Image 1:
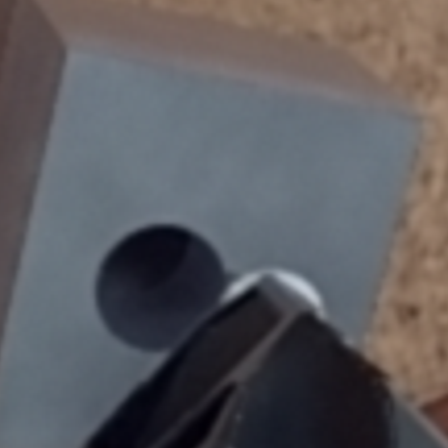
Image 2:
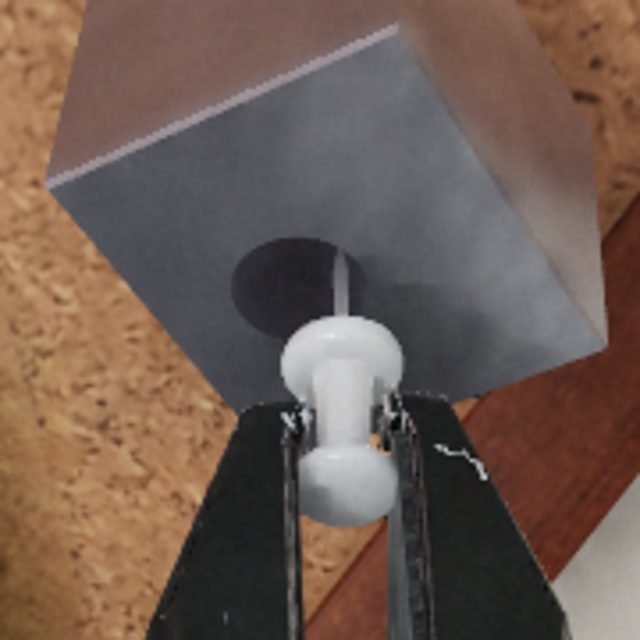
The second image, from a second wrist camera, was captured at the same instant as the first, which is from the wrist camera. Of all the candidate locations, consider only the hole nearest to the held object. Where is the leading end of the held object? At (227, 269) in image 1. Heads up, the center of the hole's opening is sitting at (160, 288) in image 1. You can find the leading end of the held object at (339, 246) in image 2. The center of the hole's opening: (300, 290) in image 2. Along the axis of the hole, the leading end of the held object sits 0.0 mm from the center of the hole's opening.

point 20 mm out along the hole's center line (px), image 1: (213, 378)
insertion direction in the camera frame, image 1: [-0.23, -0.30, 0.93]
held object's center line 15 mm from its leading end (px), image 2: (343, 396)
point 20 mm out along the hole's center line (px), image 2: (282, 497)
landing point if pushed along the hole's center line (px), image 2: (339, 246)
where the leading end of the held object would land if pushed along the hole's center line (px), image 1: (227, 269)
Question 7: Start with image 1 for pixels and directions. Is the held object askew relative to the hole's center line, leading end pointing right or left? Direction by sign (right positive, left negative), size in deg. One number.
-2
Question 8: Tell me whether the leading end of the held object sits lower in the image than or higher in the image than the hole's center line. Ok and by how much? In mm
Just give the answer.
higher, 1.1 mm
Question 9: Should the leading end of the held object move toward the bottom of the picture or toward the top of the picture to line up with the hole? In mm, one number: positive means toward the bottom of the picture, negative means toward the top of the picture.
1.1
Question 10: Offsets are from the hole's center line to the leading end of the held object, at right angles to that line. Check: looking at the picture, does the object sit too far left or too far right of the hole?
Too far right
